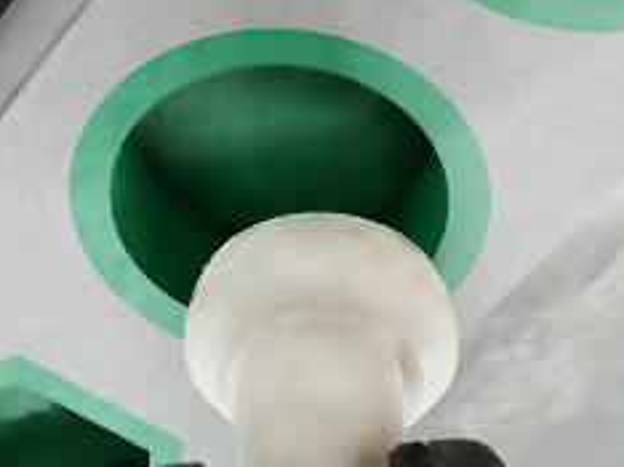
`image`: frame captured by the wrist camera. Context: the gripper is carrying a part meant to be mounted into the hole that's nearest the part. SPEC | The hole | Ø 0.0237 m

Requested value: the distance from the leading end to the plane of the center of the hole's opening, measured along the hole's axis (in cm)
0.3 cm

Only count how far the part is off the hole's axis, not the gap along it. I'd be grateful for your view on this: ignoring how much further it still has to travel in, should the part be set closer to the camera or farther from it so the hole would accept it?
closer

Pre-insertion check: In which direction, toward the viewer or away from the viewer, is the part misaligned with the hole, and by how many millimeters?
Away from the viewer, 6 mm

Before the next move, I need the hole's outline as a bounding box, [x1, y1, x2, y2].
[109, 64, 449, 331]

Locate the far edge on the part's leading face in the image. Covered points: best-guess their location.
[317, 385]

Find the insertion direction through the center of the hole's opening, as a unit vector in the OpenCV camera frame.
[0.06, -0.46, 0.89]

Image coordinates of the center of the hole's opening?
[278, 204]

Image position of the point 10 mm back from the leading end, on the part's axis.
[320, 416]

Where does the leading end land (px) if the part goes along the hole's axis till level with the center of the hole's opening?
[321, 267]

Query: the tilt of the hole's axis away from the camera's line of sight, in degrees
40°

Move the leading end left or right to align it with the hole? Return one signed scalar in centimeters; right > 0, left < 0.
-0.3

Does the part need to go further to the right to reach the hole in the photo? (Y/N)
N

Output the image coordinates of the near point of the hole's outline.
[281, 64]

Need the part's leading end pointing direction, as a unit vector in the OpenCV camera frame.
[0.04, -0.52, 0.85]

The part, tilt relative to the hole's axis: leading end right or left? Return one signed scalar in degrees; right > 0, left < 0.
-1

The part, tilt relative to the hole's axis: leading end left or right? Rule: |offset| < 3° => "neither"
neither

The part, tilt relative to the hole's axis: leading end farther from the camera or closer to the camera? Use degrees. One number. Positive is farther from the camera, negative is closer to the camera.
-4

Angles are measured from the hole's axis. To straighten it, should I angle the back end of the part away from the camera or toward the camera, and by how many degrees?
Toward the camera, 4 degrees
